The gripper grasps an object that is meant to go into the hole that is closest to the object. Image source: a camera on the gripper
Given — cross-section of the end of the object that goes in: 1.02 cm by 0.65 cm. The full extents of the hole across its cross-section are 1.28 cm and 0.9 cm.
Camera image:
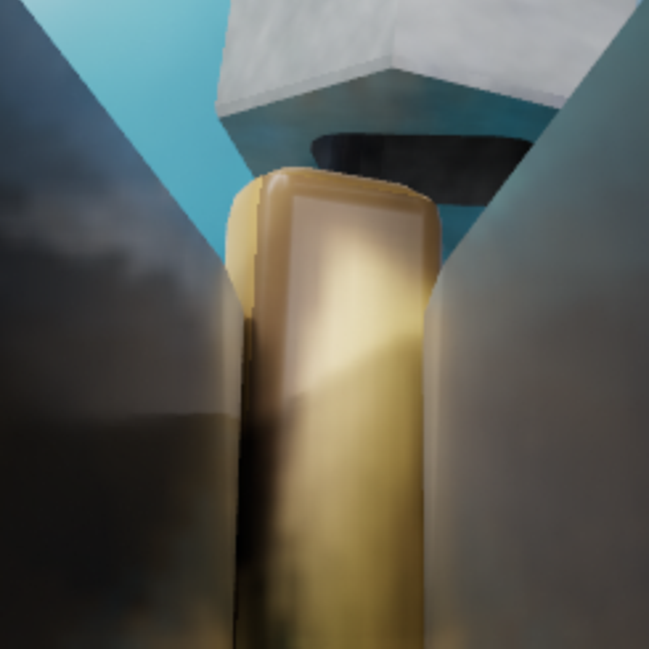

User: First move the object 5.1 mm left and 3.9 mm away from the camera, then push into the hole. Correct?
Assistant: No. That move goes the wrong way. Tilt the object's tail end 4.7° left and 3.1° toward the camera, pivoting on its leading end. Roll it 34.5° counterclockwise, as seen from its tail end. Shift the object 5.1 mm right and 3.9 mm away from the camera. Then slide it straight in.
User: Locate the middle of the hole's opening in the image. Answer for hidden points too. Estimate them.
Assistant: (437, 171)
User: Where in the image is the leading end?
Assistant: (335, 188)
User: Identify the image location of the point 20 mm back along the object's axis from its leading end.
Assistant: (321, 602)
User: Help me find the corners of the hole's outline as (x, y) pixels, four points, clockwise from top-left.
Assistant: (299, 132), (547, 137), (570, 209), (337, 201)
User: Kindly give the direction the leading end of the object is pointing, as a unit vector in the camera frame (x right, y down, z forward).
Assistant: [0.07, -0.88, 0.46]
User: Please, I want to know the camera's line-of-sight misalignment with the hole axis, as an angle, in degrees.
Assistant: 66.6°
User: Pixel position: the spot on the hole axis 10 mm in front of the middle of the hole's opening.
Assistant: (419, 354)
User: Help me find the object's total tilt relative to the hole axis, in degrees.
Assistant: 5.6°
